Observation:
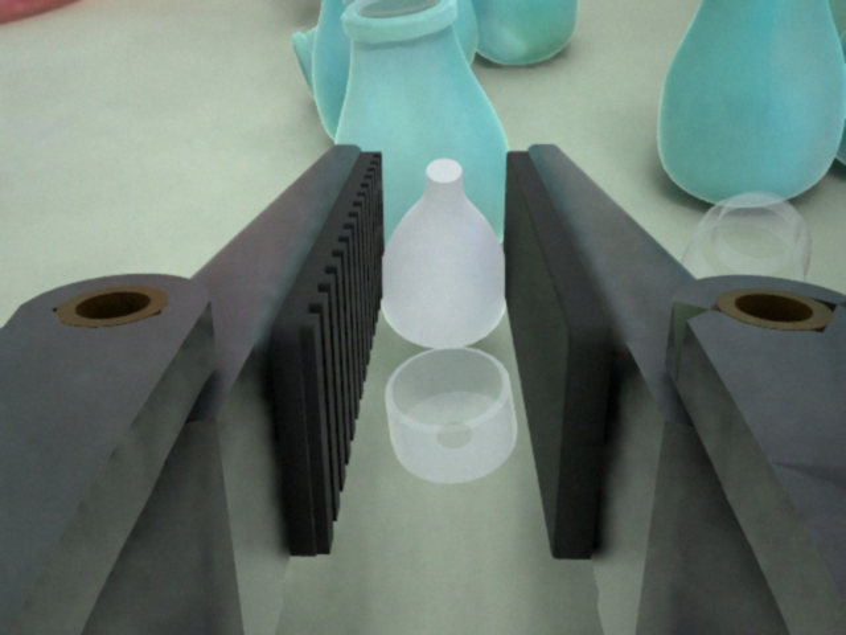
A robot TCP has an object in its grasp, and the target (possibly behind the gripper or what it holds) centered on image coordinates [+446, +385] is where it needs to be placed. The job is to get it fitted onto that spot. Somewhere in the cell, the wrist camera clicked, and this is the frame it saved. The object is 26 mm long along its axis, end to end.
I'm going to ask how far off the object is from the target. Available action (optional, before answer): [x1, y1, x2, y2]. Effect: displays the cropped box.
[190, 70, 700, 580]
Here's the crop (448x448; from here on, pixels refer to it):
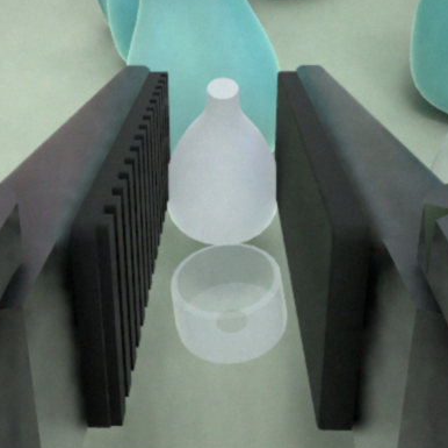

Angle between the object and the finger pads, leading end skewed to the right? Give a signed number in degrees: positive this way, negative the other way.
0

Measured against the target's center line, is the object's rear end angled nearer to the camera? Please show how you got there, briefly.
If it were straight, the object would be seen about 54° from end-on
It's seen about 39° from end-on
Its rear end leans 54 - 39 = 15° nearer to the camera, so its leading end points further from the camera
Answer: Yes

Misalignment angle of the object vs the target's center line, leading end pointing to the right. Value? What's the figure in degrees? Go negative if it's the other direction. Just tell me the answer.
-5

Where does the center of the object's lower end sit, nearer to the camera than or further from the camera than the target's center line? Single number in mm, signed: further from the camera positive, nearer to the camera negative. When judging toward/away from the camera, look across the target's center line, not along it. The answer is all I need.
9.9

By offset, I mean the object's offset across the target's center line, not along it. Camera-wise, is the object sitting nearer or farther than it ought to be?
farther
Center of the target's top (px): (225, 277)
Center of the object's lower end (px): (222, 200)
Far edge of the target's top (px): (220, 241)
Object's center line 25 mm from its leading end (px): (223, 93)
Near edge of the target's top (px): (230, 317)
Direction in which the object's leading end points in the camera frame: [0.01, 0.61, 0.79]
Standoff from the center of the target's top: 9.0 mm
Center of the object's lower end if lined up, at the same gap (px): (219, 236)
